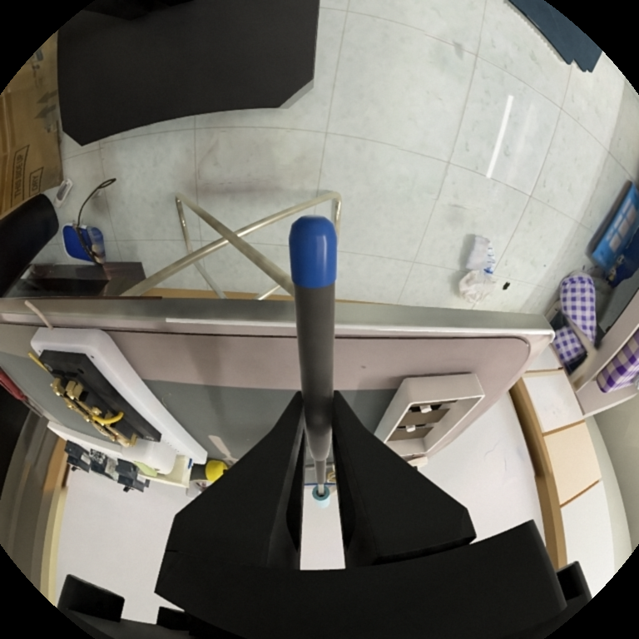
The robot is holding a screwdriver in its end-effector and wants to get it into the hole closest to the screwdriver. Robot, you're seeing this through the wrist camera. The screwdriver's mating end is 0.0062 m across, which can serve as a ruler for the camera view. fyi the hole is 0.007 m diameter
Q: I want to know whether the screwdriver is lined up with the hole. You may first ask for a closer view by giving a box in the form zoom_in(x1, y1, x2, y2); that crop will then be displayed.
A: zoom_in(280, 440, 380, 540)
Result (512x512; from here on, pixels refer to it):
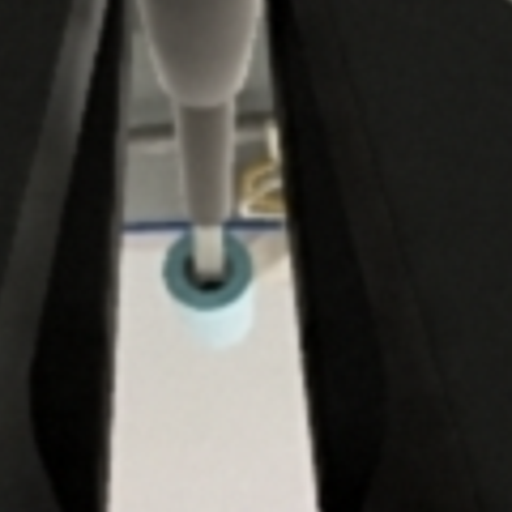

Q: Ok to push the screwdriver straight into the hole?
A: Not yet. Tilt the screwdriver's tail end 8 deg down in the image, pivoting on its leading end. Shift the screwdriver 1 mm up in the image. Then slide it straight in.
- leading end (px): (209,269)
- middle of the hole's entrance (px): (207,269)
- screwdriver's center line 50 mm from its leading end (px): (204,149)
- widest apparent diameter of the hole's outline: 47 px
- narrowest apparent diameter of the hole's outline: 43 px

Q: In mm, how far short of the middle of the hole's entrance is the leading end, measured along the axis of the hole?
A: Hard to tell when looking along the axis: about 0 to 10 mm. A side view would settle it.
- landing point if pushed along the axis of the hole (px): (209,272)
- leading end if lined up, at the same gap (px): (207,265)
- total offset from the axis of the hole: 1 mm
